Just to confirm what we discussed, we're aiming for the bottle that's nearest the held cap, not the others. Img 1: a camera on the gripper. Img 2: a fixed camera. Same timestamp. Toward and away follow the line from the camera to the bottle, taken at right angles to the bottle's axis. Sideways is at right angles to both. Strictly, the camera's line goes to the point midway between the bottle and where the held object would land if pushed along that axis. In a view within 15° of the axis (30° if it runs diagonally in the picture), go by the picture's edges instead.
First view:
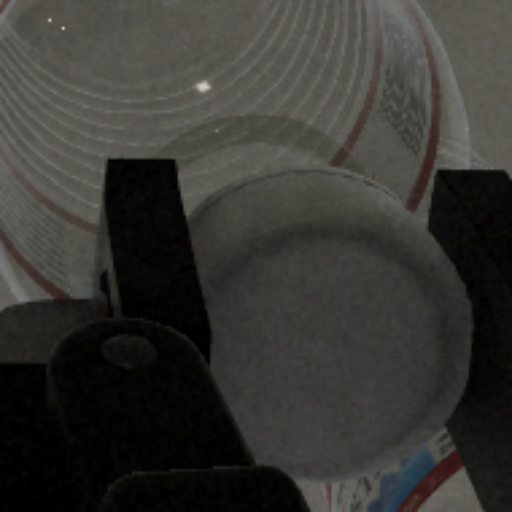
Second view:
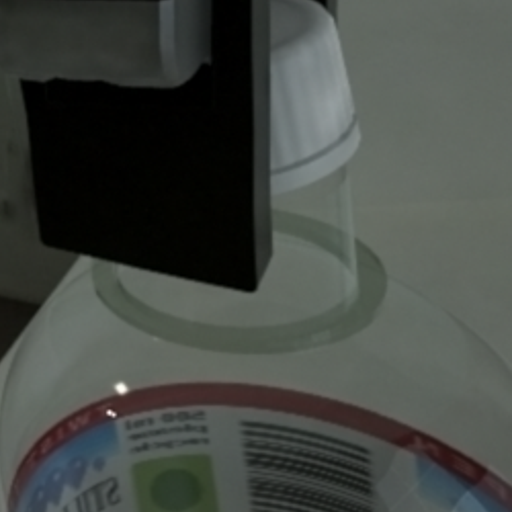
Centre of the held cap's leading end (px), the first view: [298, 298]
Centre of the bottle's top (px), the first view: [251, 248]
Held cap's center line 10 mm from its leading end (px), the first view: [316, 333]
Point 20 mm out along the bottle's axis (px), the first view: [282, 325]
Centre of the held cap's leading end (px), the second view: [209, 143]
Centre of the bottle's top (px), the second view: [227, 265]
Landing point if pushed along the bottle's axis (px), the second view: [224, 254]
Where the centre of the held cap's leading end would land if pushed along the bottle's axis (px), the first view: [273, 241]

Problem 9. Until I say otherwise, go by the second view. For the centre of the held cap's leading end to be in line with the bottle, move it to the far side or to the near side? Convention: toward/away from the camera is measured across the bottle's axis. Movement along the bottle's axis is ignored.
Near side

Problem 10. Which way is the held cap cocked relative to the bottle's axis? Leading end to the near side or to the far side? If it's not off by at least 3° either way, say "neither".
neither

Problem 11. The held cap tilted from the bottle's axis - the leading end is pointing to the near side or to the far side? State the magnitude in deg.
1° to the near side

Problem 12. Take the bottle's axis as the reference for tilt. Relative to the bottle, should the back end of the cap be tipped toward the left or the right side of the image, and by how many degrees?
Toward the right side, 5 degrees

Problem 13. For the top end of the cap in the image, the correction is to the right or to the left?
right
